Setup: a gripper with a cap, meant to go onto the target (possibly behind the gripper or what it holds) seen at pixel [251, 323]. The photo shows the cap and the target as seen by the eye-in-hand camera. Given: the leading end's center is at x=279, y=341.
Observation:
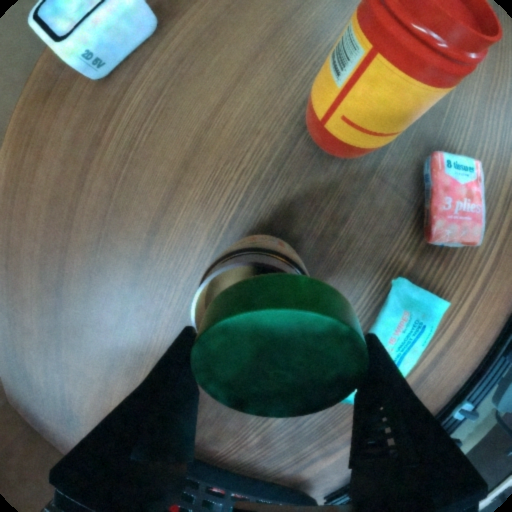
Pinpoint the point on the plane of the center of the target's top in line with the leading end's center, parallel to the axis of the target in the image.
x=279, y=328

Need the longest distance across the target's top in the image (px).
124 px

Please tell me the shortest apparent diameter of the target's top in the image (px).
109 px

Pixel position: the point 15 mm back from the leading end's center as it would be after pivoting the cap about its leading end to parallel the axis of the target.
x=280, y=362

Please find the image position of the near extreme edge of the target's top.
x=255, y=261

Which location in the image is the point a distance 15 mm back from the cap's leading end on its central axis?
x=279, y=369

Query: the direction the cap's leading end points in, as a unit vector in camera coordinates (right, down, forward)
[0.09, -0.42, 0.90]

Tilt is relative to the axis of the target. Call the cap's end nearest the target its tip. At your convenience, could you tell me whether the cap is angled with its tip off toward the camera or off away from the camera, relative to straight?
Toward

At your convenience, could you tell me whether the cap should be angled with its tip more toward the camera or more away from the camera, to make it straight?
Away
